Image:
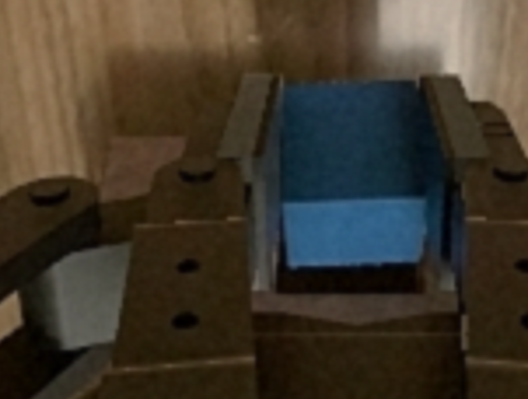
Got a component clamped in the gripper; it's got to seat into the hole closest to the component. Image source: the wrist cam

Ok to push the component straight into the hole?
No. Tilt the component's rear end 5° further from the camera, pivoting on its leading end. Roll it 2° clockwise, as seen from its rear end. Move the component 3.1 mm nearer to the camera. Then slide it straight in.

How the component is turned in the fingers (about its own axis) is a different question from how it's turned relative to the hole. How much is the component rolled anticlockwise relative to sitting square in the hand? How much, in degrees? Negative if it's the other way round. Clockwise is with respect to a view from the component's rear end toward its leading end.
3
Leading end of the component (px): (350, 206)
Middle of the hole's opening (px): (347, 227)
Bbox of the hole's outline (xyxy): [270, 167, 426, 294]
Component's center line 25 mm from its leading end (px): (352, 138)
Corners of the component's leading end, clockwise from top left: (286, 154), (408, 149), (420, 262), (288, 268)
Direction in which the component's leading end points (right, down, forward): [0.01, 0.58, 0.82]
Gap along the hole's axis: 3.0 mm
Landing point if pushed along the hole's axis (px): (350, 214)
